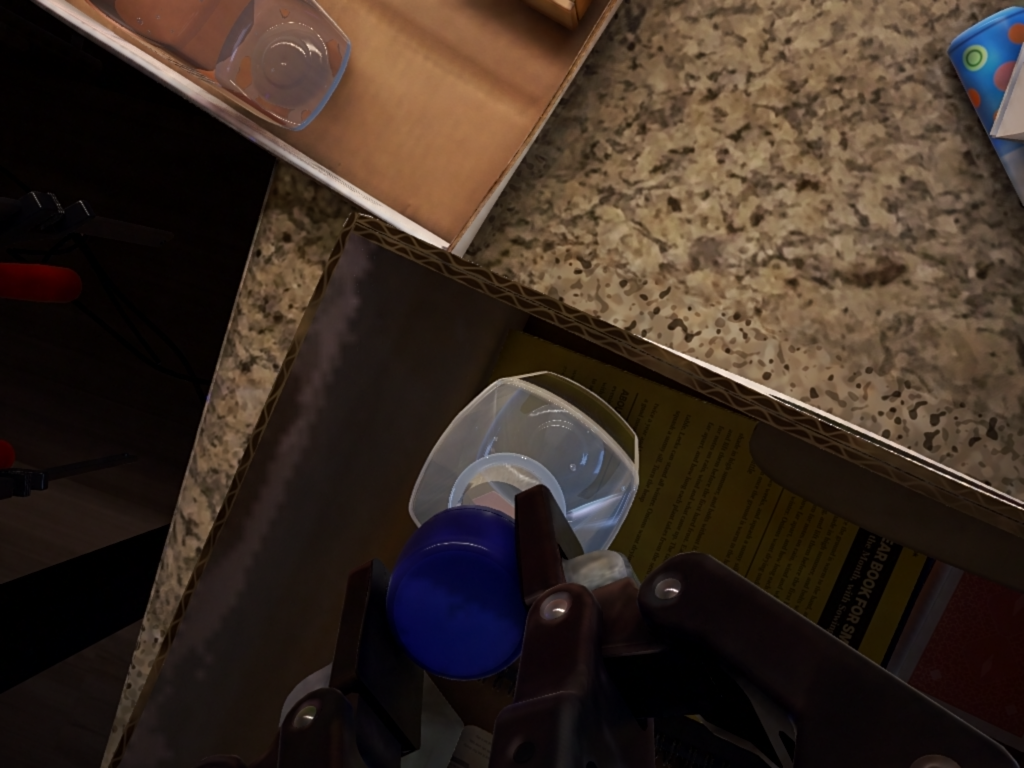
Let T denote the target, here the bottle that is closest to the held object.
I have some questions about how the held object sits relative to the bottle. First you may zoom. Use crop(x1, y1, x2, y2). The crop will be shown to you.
crop(340, 440, 590, 690)
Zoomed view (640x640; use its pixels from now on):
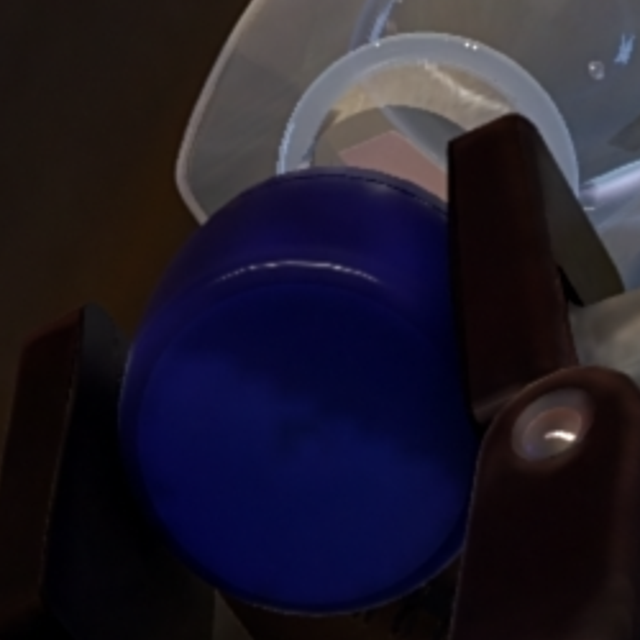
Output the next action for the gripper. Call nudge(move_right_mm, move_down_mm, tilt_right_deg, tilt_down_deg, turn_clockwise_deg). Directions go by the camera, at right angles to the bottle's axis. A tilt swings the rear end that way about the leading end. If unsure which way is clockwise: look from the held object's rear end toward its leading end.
nudge(-1.0, -2.8, -4, -7, 0)
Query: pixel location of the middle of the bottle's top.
(398, 219)
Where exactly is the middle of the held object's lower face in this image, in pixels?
(343, 332)
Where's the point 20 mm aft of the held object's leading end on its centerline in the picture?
(308, 433)
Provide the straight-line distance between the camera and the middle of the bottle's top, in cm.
21.7 cm
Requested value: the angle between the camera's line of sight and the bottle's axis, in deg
15°
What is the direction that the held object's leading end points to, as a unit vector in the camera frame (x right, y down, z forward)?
[0.08, -0.16, 0.98]
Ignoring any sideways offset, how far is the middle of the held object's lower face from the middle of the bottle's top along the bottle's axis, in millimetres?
33.6 mm
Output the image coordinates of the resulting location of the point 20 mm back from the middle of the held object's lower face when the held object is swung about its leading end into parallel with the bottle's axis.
(292, 400)
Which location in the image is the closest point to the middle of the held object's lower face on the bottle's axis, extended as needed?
(331, 300)
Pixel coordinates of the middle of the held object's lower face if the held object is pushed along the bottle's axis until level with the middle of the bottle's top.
(407, 247)
